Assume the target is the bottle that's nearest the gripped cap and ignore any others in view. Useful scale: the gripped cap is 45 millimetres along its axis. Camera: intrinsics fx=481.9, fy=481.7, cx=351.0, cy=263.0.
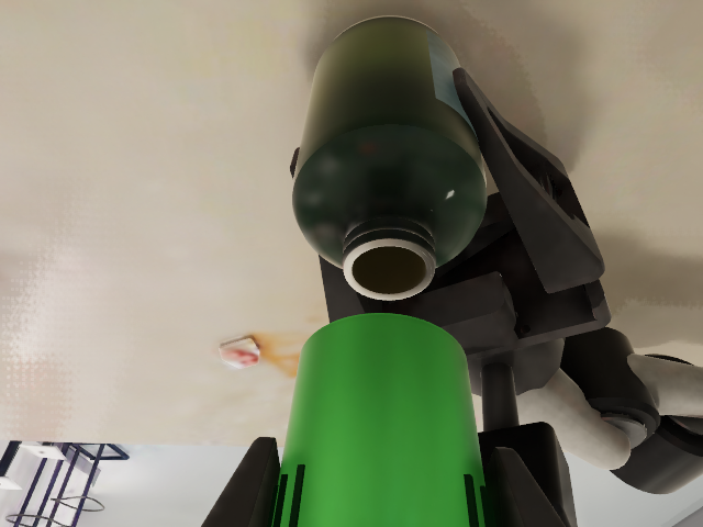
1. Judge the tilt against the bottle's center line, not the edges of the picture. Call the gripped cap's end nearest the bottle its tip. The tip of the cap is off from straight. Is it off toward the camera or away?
away
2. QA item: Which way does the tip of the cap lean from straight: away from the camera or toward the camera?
The tip leans 6° away from the camera.
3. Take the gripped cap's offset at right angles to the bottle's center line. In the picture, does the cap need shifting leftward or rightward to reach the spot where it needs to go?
It needs shifting rightward.
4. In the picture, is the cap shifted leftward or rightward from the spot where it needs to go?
It's shifted leftward.
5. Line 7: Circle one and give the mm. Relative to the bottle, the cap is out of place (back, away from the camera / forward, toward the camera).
Forward, toward the camera, 6.4 mm
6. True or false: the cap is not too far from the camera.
True
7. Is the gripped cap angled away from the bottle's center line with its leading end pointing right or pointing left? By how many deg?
0 degrees
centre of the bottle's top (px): (388, 273)
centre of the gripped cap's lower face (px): (382, 367)
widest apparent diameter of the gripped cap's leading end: 168 px
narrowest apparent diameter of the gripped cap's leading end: 100 px
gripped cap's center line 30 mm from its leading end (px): (380, 510)
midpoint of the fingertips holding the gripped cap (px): (382, 459)
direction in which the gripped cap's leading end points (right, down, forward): [0.06, -0.67, 0.74]
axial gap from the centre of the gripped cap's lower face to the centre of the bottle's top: 32.8 mm
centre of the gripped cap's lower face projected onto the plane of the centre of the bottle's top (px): (382, 257)
